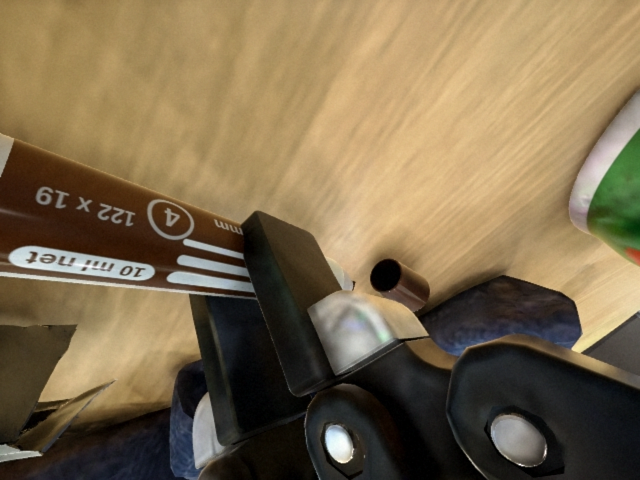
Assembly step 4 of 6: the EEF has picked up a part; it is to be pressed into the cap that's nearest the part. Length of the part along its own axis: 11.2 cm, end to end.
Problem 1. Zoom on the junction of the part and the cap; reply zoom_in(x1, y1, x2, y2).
zoom_in(310, 240, 420, 350)
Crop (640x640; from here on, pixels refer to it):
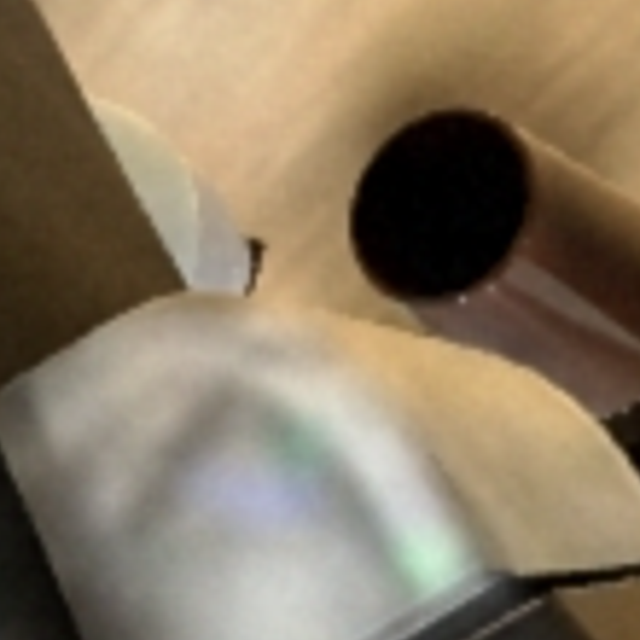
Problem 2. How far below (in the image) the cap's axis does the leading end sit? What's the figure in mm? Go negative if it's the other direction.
+10.7
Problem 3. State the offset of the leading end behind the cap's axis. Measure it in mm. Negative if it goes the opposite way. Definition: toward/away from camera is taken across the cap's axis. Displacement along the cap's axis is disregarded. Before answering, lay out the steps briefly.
Leading end at (257, 270), cap at (438, 204)
Gap along the axis ≈ 10.2 mm
Pushed straight in, it lands at (337, 315)
Its miss has a component of 28.5 px away from the viewer
Scale that way ≈ 11.38 px/mm
Offset = 28.5 / 11.38 = 2.5 mm
Answer: +2.5
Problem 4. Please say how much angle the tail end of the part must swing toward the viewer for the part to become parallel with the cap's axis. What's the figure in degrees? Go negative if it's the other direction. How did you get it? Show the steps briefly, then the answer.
Leading end at (257, 270)
10 mm back along its center line: (181, 252)
If it were straight, that would be at (168, 221)
The difference has a component of 24.3 px toward the viewer
At about 11.31 px/mm, that's 24.3 / 11.31 = 2.1 mm
Its tail end leans asin(2.1 / 10) = 12° that way, so its leading end points away from the viewer
Answer: -12
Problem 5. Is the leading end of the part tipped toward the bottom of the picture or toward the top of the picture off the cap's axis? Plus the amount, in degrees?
7° up
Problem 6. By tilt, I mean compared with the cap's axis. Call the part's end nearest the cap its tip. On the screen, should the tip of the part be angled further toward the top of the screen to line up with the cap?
No
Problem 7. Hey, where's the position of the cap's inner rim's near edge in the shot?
(512, 245)
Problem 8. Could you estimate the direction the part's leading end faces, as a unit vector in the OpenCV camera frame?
[0.58, 0.25, 0.77]
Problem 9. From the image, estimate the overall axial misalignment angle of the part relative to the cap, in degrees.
14
